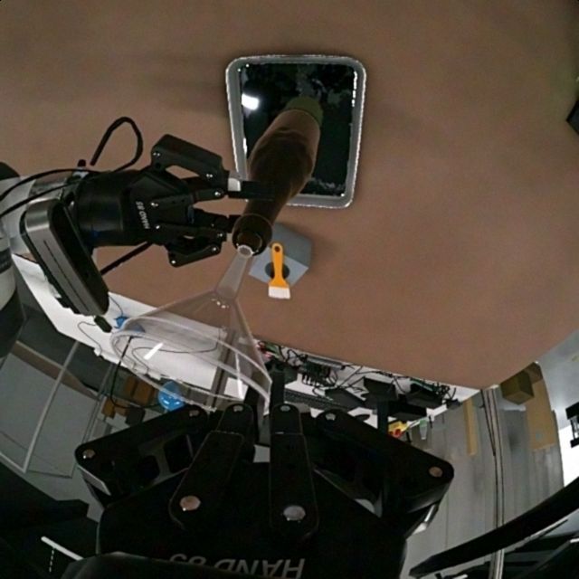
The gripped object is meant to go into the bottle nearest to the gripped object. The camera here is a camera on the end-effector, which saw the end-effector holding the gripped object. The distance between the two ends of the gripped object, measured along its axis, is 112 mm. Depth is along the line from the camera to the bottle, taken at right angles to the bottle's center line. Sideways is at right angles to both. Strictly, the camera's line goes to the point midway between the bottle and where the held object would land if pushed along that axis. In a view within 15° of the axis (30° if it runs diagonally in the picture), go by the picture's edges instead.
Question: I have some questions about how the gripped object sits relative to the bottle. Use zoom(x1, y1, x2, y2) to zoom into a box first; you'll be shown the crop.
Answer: zoom(190, 190, 290, 290)
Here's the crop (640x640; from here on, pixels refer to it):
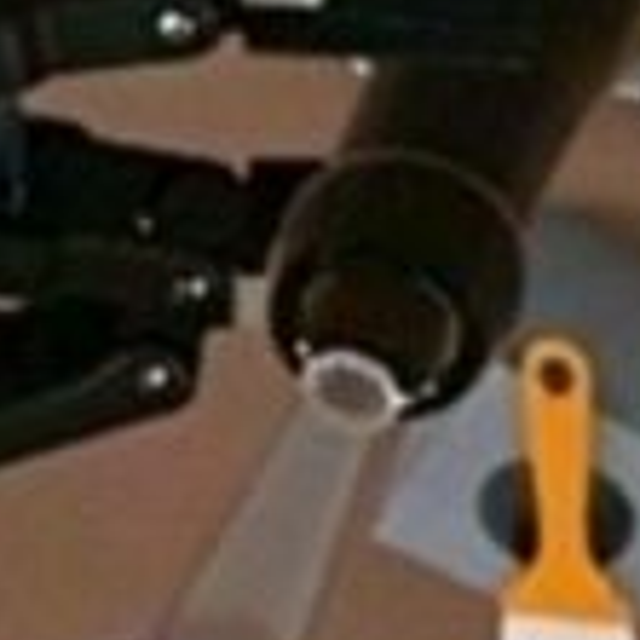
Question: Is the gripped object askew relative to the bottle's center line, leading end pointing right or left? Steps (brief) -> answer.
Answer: Leading end at [352, 388]
30 mm back along its center line: [268, 564]
If it were straight, that would be at [285, 566]
The difference has a component of 16.5 px left
At about 9.0 px/mm, that's 16.5 / 9.0 = 1.8 mm
Its rear end leans asin(1.8 / 30) = 3° that way, so its leading end points right
=> Right
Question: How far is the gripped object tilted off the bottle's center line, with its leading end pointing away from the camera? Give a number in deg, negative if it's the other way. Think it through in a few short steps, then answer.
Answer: If it were straight, the gripped object would be seen about 44° from end-on
It's seen about 46° from end-on
Its rear end leans 46 - 44 = 2° away from the camera, so its leading end points toward the camera
=> -2
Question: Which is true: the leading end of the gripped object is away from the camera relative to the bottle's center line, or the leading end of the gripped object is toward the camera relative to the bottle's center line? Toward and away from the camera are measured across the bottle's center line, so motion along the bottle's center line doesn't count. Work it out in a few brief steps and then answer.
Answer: Leading end at [352, 388], bottle at [374, 336]
Gap along the axis ≈ 7.9 mm
Pushed straight in, it lands at [368, 348]
Its miss has a component of 12.9 px away from the camera
Scale that way ≈ 5.93 px/mm
Offset = 12.9 / 5.93 = 2.2 mm
=> Away
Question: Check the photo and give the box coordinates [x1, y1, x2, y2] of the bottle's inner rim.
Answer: [297, 272, 453, 397]
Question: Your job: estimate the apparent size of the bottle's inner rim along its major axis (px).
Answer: 161 px
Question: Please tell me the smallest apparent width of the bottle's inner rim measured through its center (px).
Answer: 119 px
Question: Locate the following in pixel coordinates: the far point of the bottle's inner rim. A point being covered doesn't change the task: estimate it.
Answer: [353, 391]
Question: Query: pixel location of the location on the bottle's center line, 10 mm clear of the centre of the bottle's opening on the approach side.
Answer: [354, 389]
